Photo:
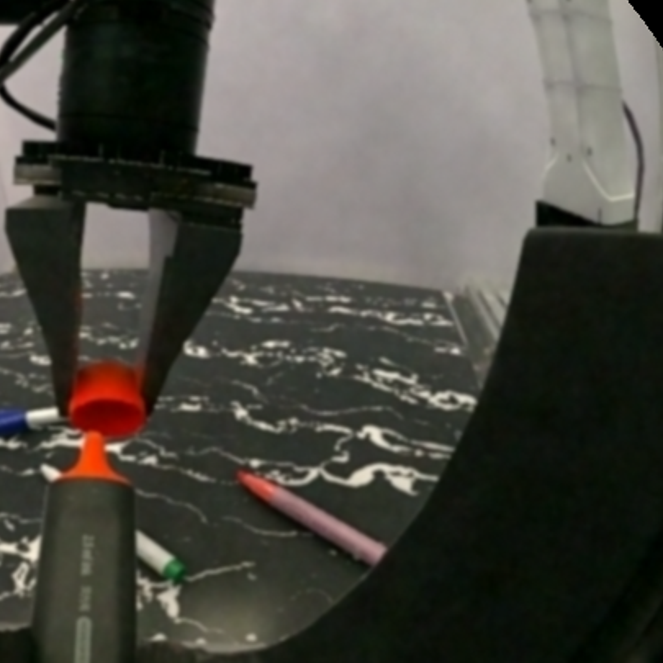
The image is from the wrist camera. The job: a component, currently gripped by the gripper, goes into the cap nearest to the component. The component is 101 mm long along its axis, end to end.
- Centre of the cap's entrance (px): [107, 418]
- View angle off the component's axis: 44°
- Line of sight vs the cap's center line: 32°
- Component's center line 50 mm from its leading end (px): [87, 557]
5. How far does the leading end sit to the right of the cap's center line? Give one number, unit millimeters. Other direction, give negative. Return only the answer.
-4
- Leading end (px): [94, 431]
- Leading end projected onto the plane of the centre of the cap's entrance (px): [95, 422]
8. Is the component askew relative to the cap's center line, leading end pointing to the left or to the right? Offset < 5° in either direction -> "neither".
neither
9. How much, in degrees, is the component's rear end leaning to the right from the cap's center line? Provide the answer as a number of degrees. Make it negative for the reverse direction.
-2
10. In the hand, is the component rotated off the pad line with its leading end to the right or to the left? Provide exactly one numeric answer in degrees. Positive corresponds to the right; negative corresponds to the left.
1
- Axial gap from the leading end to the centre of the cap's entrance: 6 mm
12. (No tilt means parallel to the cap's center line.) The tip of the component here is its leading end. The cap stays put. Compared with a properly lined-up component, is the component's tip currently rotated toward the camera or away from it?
The tip is rotated 10° toward the camera.
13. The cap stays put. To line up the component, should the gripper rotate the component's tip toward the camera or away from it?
Rotate the tip 10° away from the camera.
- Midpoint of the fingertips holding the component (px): [85, 625]
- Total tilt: 10°
